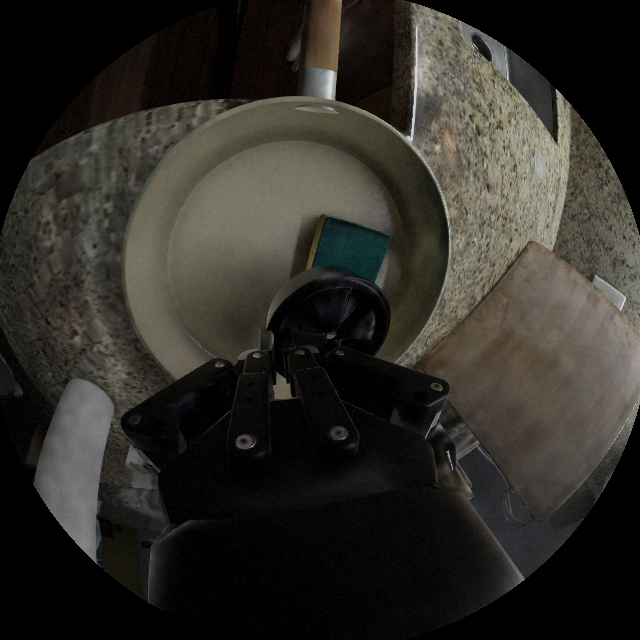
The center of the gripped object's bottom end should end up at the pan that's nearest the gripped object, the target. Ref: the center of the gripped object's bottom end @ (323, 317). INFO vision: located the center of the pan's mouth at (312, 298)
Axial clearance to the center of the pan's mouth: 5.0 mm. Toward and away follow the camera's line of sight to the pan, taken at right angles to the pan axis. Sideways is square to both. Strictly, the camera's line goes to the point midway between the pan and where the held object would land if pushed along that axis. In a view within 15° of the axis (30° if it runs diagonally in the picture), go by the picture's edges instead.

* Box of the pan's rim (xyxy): [124, 103, 448, 411]
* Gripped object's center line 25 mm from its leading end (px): (334, 334)
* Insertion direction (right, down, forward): [-0.31, -0.54, 0.79]
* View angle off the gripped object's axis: 33°
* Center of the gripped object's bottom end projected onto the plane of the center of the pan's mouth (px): (321, 314)
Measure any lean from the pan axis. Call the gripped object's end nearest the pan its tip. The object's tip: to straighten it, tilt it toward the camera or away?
Toward, by 5°.
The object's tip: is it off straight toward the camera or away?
Away, by 5°.
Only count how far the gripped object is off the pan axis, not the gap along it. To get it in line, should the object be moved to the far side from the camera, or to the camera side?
To the camera side, 17.7 mm.
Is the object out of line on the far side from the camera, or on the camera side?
On the far side from the camera, 17.7 mm.
